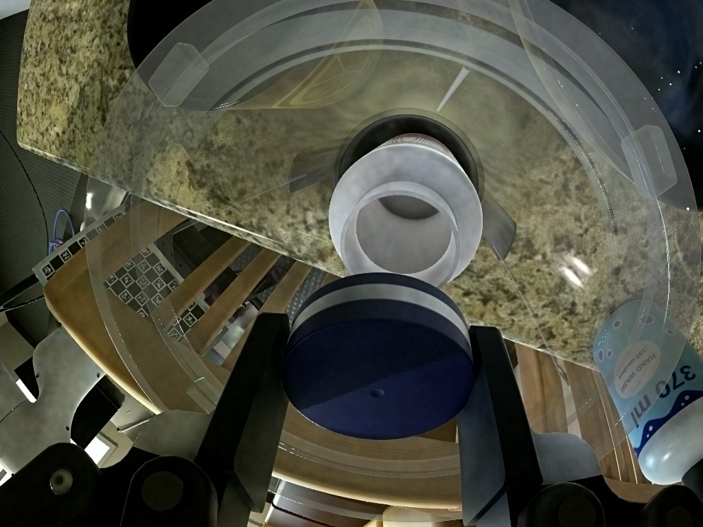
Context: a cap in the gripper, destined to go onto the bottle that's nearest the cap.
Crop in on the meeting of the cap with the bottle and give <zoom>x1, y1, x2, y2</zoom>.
<zoom>280, 170, 620, 510</zoom>
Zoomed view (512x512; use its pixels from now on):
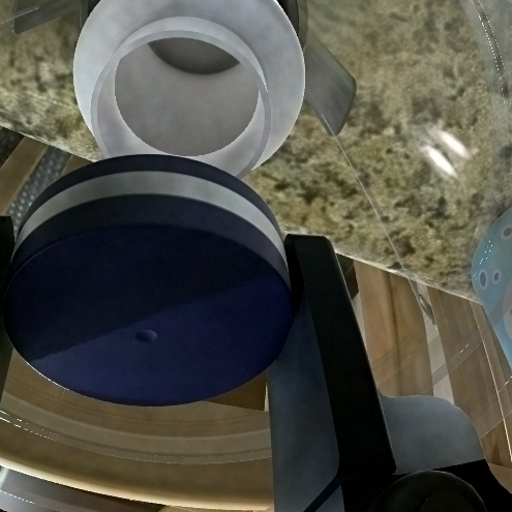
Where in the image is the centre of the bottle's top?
(179, 120)
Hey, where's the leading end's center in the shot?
(149, 265)
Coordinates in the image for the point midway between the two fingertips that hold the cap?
(150, 270)
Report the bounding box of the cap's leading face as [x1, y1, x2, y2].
[17, 151, 282, 344]
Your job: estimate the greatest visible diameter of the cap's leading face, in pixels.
266 px
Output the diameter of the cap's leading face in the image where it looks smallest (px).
192 px
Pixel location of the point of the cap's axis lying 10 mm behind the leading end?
(147, 316)
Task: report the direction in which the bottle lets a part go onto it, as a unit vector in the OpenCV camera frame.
[0.21, -0.42, 0.88]
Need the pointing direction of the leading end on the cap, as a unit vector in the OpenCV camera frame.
[0.09, -0.50, 0.86]
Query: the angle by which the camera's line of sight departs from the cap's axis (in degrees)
45°
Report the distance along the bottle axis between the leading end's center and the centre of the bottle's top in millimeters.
21 mm
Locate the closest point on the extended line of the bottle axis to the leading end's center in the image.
(166, 182)
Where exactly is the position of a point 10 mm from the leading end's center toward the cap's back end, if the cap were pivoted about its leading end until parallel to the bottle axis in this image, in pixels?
(138, 311)
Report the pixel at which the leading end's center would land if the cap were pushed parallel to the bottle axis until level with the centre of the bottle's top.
(166, 192)
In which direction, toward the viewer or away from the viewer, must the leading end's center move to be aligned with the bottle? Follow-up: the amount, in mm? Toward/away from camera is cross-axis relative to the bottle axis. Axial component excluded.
Toward, 15 mm
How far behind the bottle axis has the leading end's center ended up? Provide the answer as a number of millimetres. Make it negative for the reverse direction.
15
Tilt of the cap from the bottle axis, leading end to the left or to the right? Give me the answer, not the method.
Left
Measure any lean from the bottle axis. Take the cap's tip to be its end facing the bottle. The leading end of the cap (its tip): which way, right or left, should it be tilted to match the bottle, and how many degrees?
Right, 7°
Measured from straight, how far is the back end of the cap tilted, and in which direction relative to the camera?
4°, away from the camera
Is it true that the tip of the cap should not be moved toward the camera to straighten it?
Yes
